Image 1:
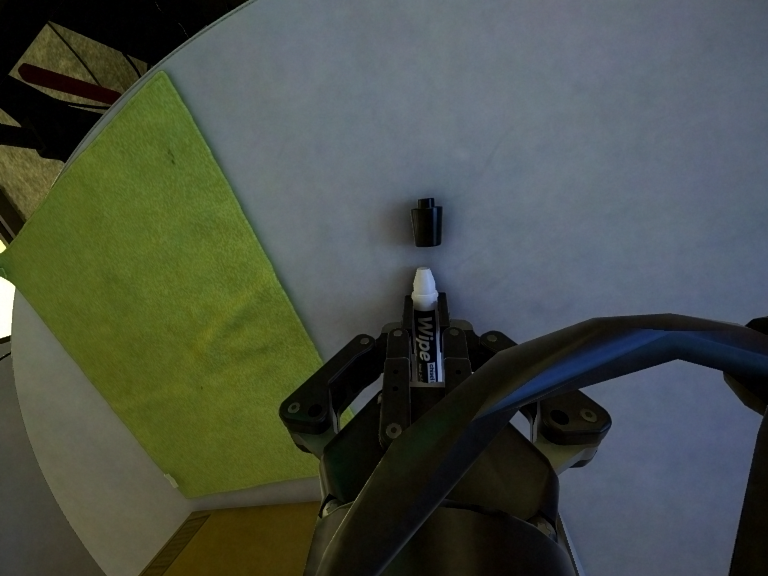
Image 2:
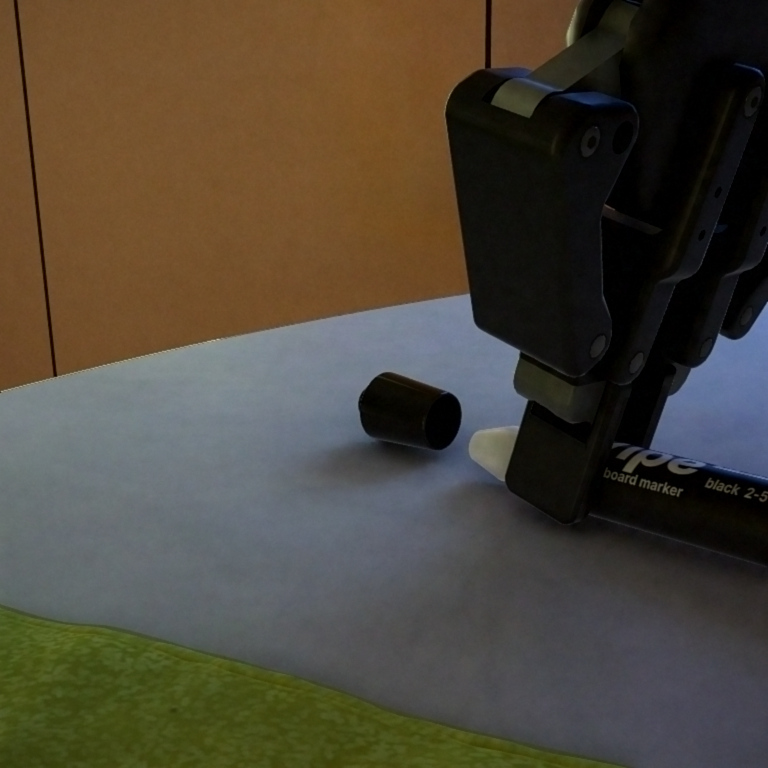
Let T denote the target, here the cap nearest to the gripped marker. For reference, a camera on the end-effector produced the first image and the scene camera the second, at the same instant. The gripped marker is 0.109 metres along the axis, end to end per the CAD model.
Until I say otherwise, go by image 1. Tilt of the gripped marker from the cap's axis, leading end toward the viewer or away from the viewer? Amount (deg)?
1° away
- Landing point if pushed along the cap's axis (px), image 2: [433, 432]
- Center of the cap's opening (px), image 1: [428, 244]
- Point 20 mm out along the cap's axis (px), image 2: [501, 437]
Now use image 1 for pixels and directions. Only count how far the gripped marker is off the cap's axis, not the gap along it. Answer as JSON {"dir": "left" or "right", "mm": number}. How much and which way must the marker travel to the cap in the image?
{"dir": "right", "mm": 3.9}
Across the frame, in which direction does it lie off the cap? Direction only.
left
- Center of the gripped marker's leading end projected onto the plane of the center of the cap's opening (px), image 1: [422, 244]
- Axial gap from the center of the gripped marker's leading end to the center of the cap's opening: 15.7 mm
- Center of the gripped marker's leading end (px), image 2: [478, 445]
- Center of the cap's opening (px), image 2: [443, 421]
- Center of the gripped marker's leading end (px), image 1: [423, 268]
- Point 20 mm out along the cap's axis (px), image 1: [429, 275]
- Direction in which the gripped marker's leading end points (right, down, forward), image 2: [-0.72, -0.17, 0.67]
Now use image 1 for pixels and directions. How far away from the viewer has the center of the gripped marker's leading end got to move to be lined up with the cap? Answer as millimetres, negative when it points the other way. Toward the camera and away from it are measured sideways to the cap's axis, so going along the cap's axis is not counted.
-2.3
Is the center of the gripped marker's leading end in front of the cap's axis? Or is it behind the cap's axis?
Behind
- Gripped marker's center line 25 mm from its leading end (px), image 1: [425, 303]
